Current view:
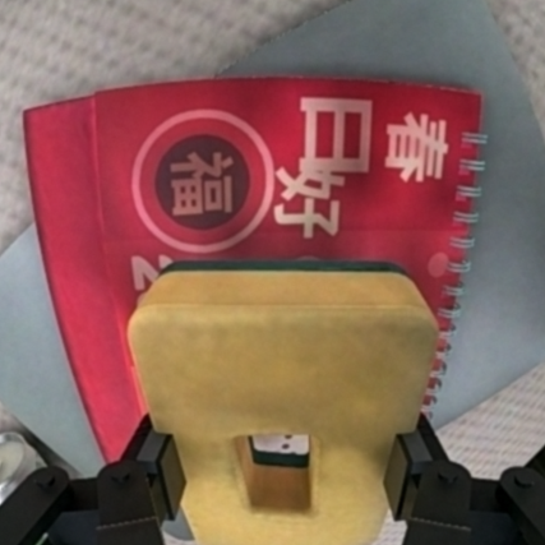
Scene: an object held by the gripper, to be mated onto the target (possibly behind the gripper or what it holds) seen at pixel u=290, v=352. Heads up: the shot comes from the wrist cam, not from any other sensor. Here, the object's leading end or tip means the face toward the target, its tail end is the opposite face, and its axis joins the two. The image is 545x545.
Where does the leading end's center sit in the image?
[283, 412]

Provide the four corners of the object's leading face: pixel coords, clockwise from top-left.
[154, 259], [414, 260], [365, 499], [202, 498]

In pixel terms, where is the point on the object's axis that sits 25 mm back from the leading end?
[283, 469]

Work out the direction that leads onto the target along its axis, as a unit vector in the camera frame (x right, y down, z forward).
[-0.10, -0.42, 0.90]

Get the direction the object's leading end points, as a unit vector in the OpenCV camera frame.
[0.00, -0.46, 0.89]

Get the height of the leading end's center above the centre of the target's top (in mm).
34 mm

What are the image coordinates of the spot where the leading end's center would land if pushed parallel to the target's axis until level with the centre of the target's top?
[275, 357]

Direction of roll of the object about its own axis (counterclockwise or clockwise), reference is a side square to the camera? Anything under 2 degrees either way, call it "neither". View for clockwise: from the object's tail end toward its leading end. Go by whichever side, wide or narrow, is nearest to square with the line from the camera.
neither

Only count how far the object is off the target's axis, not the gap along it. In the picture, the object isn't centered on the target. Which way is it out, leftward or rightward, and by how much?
Leftward, 6 mm

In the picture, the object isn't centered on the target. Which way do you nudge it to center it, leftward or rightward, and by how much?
Rightward, 6 mm

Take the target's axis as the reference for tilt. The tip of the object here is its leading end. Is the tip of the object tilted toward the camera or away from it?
toward

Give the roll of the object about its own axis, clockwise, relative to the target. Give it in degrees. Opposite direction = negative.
-1

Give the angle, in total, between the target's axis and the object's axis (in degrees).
6 degrees

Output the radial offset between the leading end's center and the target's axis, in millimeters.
6 mm
